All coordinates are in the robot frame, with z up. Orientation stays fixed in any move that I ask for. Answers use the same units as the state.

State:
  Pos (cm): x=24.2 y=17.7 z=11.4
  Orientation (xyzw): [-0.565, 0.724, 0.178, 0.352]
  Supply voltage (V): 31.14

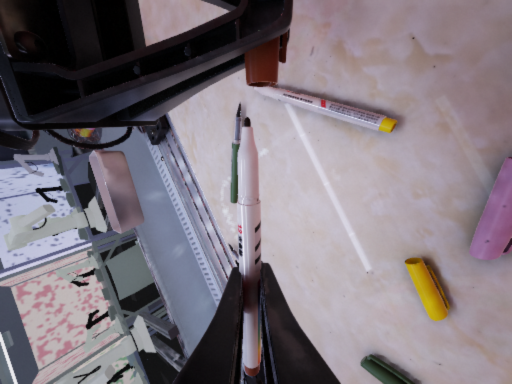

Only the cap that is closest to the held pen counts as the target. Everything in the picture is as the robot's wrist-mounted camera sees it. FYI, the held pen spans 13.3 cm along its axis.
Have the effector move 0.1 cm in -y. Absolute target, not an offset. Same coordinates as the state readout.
x=24.2 y=17.6 z=11.4
